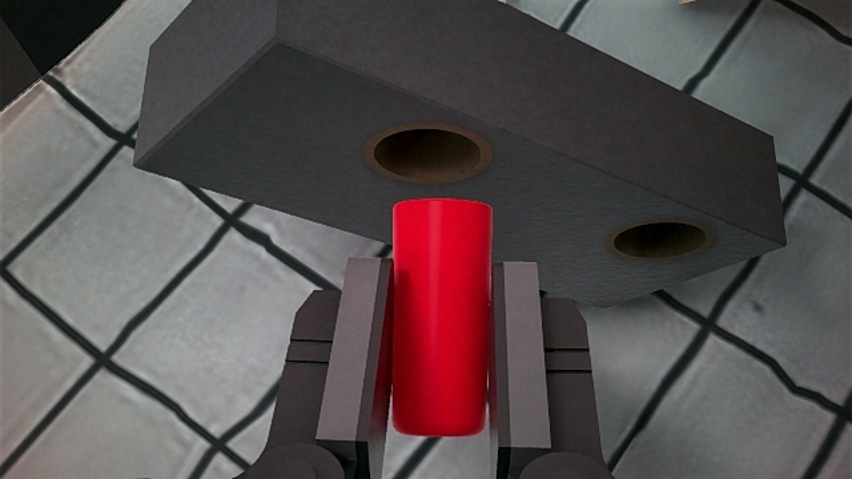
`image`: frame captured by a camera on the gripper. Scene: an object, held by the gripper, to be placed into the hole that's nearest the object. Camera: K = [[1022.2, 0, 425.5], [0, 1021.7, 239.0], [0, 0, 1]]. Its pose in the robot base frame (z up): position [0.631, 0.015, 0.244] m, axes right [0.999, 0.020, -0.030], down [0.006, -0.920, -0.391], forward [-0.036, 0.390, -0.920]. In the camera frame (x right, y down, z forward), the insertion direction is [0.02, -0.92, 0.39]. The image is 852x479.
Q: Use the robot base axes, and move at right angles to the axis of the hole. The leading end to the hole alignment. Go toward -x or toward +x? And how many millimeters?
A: -x, 3 mm
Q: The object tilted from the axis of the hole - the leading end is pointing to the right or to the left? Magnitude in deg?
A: 0°
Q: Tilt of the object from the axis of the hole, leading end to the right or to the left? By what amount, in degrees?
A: 0°
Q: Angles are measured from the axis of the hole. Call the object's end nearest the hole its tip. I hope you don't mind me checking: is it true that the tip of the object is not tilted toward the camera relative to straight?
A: No
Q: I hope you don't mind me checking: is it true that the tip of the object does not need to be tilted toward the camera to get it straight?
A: Yes
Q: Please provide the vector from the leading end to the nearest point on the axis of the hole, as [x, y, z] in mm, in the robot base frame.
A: [-3.1, 0.0, -10.0]
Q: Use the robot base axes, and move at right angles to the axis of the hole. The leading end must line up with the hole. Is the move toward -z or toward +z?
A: -z
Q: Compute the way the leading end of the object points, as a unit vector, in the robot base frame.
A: [0.01, 0.97, 0.26]
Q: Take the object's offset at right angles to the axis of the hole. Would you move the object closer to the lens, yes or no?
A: No
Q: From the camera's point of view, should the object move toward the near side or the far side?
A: Toward the far side.
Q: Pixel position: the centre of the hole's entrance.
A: (427, 155)
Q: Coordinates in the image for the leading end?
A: (442, 207)
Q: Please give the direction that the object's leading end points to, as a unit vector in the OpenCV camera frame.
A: [0.02, -0.99, 0.14]
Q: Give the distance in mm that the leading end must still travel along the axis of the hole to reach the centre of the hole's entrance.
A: 15 mm
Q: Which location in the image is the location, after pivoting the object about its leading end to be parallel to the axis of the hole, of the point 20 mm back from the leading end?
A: (441, 323)
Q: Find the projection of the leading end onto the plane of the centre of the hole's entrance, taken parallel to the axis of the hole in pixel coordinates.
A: (444, 127)
